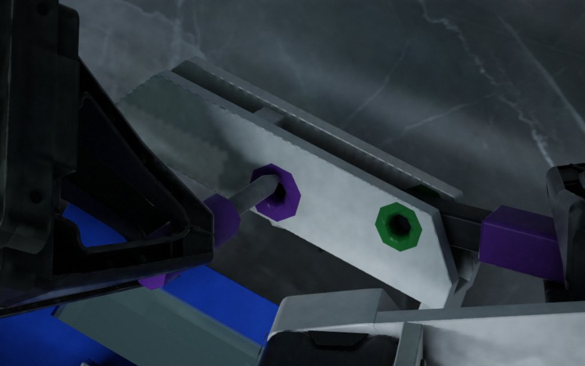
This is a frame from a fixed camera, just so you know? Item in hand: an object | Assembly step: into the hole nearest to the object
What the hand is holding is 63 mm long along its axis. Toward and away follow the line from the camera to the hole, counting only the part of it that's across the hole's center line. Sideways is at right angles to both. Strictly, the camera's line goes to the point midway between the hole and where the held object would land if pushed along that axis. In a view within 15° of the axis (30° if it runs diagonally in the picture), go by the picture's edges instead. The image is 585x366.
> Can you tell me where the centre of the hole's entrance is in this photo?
(274, 192)
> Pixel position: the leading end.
(276, 178)
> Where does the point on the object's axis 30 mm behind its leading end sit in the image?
(217, 218)
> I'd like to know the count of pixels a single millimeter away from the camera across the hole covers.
2.7
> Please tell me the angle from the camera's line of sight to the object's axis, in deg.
42°
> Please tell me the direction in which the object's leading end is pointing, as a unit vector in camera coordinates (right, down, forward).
[0.55, -0.38, 0.75]
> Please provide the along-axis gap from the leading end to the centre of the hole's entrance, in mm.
1.1 mm
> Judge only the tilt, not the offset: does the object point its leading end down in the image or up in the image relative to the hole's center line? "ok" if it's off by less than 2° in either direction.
ok
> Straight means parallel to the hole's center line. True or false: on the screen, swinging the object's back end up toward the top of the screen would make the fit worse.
False
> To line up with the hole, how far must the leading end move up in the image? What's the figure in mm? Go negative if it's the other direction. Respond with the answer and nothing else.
-3.3
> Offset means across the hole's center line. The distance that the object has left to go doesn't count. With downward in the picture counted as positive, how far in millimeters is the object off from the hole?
-3.3 mm
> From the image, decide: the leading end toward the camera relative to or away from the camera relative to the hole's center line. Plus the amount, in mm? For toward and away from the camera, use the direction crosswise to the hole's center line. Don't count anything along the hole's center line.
Toward, 4.3 mm
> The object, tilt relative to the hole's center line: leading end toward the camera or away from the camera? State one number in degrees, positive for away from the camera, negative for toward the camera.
-6
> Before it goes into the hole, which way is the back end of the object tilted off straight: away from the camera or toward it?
The back end is tilted 6° away from the camera.
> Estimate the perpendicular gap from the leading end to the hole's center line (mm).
5.4 mm
